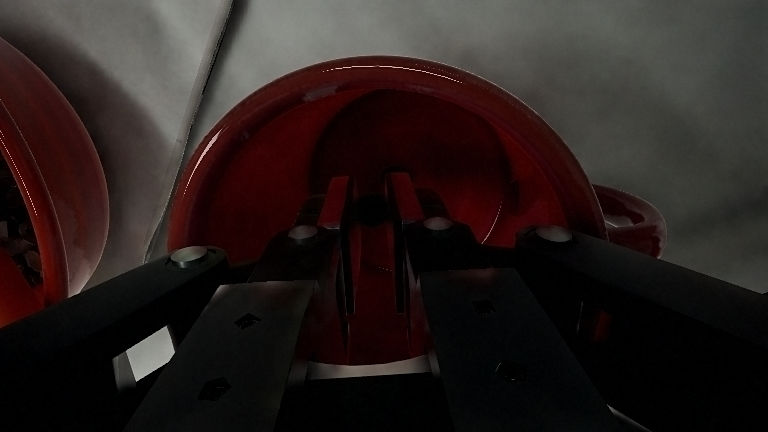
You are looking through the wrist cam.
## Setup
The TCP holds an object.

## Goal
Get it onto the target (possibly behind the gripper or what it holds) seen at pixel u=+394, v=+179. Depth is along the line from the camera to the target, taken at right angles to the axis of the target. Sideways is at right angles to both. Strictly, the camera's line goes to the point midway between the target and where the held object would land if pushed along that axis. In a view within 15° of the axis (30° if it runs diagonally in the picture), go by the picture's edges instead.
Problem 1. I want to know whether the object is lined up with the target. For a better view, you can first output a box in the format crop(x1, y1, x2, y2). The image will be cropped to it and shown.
crop(320, 150, 420, 250)
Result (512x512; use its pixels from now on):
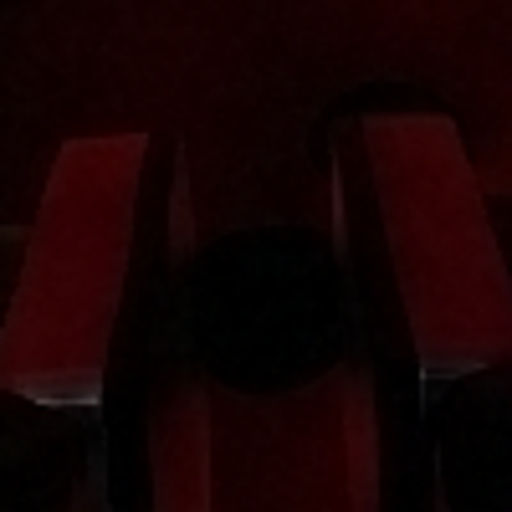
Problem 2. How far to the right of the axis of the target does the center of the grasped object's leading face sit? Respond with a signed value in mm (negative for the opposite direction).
-2.3
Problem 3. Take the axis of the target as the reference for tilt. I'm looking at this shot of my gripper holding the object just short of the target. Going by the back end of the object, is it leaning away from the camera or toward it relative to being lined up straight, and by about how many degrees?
Toward the camera, 11°
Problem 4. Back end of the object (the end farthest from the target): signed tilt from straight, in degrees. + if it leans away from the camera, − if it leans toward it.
-11°
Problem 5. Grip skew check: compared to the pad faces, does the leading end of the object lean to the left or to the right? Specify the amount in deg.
Right, 4°
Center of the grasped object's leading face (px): (274, 298)
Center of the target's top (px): (382, 152)
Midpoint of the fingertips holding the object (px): (270, 313)
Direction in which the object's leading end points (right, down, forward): [0.05, -0.18, 0.98]
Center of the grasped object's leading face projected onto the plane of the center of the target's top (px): (351, 142)
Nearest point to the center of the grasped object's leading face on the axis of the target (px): (313, 311)
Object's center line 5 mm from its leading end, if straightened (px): (259, 328)
